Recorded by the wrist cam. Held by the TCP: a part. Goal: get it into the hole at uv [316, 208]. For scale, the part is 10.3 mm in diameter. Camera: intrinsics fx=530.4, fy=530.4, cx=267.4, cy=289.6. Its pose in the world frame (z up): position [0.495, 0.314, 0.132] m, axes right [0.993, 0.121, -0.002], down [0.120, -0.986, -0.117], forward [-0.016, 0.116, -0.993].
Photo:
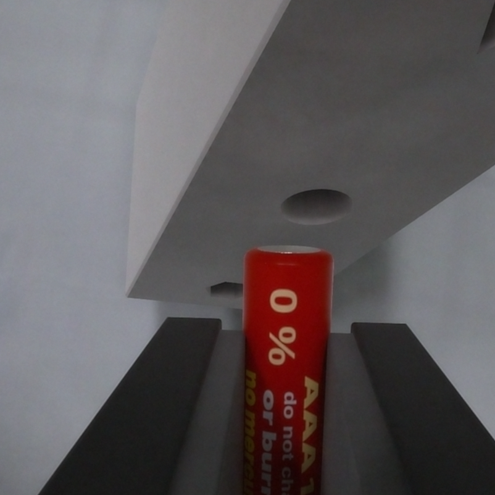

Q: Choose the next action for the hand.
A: Tilt the part's back end 6° to the right and 30° toward the viewer, pivoting on its leading end. Shift the part 4 mm to the right and 15 mm away from the viewer. Then push it straight in.
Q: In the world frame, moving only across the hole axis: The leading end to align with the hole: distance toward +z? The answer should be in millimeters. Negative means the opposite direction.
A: -14
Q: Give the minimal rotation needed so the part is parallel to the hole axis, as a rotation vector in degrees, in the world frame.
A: [-30, -4, 4]
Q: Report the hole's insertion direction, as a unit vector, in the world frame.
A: [-0.15, 0.96, -0.23]
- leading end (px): (289, 248)
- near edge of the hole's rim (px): (315, 189)
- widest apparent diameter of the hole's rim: 74 px
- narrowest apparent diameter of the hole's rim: 35 px
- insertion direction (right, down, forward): [-0.04, -0.94, 0.34]
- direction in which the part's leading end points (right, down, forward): [0.02, -0.98, -0.18]
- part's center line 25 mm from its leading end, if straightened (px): (301, 481)
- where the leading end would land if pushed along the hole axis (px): (283, 151)
